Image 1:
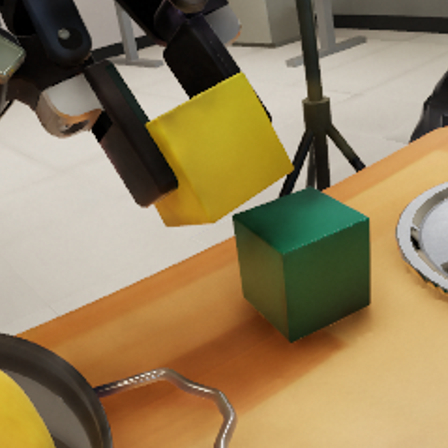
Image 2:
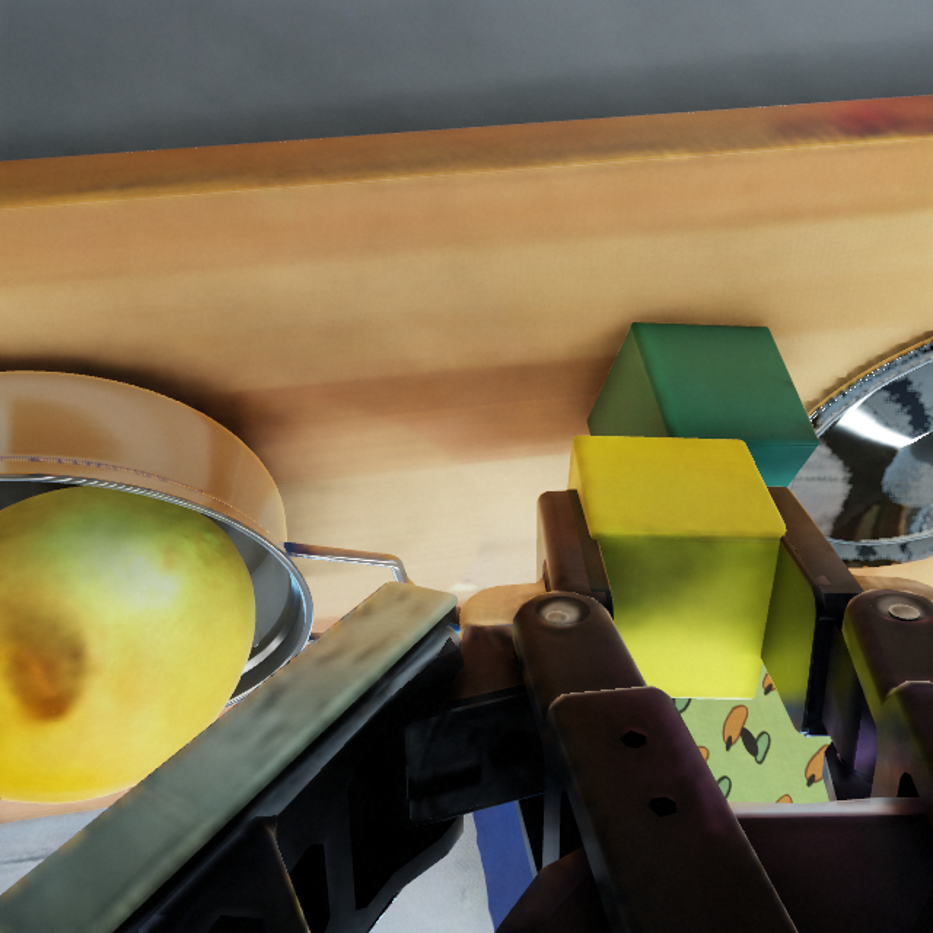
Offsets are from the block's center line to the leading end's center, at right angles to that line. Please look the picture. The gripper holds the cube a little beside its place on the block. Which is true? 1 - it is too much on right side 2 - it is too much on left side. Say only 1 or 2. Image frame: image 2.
2

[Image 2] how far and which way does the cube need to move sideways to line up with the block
13 mm right

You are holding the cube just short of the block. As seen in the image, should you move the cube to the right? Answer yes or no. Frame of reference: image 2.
Yes

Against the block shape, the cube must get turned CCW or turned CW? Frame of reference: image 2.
CW

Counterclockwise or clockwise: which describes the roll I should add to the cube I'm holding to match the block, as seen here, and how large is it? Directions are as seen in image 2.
Clockwise, 8°.

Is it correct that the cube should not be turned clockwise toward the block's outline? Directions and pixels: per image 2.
No

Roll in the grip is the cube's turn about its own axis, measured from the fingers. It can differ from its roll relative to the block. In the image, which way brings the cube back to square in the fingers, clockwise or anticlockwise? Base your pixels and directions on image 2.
anticlockwise

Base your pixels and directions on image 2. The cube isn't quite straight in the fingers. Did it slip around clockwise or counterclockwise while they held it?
It slipped around clockwise, 3 degrees.

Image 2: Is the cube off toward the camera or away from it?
toward

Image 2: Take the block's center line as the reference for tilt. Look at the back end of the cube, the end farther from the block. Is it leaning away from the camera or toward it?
Toward it

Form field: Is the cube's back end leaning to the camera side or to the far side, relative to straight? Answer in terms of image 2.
The back end leans 24° to the camera side.

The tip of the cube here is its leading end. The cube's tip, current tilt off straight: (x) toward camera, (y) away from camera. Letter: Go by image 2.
y
